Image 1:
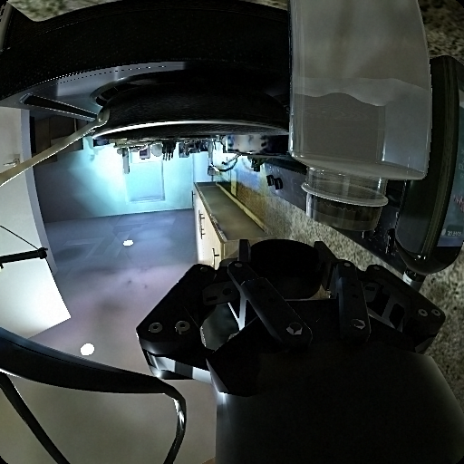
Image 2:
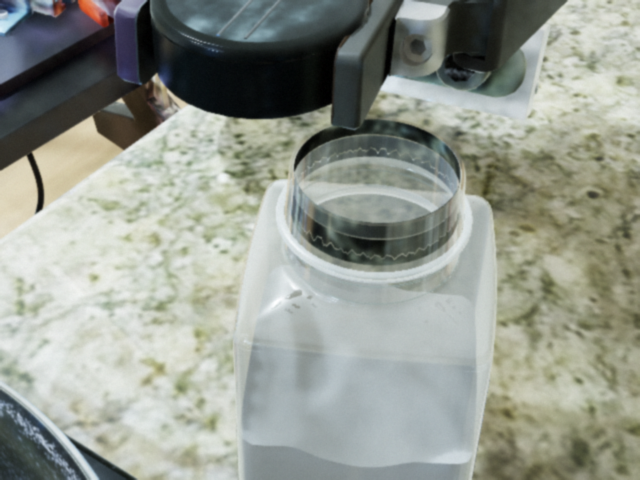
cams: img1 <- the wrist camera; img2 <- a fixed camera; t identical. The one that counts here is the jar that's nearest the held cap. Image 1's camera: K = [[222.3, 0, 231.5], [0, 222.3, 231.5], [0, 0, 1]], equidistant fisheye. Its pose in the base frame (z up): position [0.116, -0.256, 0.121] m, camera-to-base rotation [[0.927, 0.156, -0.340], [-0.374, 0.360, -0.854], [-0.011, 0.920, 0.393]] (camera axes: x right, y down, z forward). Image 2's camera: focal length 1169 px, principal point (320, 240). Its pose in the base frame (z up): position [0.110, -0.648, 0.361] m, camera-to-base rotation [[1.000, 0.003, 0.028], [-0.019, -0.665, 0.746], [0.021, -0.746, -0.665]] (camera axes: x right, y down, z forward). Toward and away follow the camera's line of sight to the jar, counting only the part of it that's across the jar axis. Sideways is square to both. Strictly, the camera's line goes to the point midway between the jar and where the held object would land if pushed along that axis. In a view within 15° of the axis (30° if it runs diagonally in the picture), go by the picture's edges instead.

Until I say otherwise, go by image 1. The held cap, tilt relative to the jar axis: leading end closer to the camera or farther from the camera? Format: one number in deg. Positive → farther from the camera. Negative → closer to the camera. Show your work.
Leading end at (286, 255)
10 mm back along its center line: (285, 267)
If it were straight, that would be at (285, 267)
The difference has a component of 0.1 px closer to the camera
At about 0.76 px/mm, that's 0.1 / 0.76 = 0.1 mm
Its back end leans asin(0.1 / 10) = 1° that way, so its leading end points farther from the camera
Answer: 1
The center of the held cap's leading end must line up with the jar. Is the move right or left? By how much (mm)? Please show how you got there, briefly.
Leading end at (286, 255), jar at (341, 216)
Gap along the axis ≈ 30.8 mm
Pushed straight on, it lands at (292, 211)
Its miss has a component of 49.2 px left
Scale that way ≈ 1.56 px/mm
Offset = 49.2 / 1.56 = 31.5 mm
Answer: Right, 31.5 mm
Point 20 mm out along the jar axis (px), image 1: (335, 244)
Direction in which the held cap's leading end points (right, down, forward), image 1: [0.02, -0.92, -0.38]
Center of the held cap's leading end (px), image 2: (261, 60)
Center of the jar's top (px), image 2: (377, 168)
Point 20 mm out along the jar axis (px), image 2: (381, 108)
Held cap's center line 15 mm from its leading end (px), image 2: (260, 9)
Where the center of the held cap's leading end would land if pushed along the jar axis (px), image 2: (262, 154)
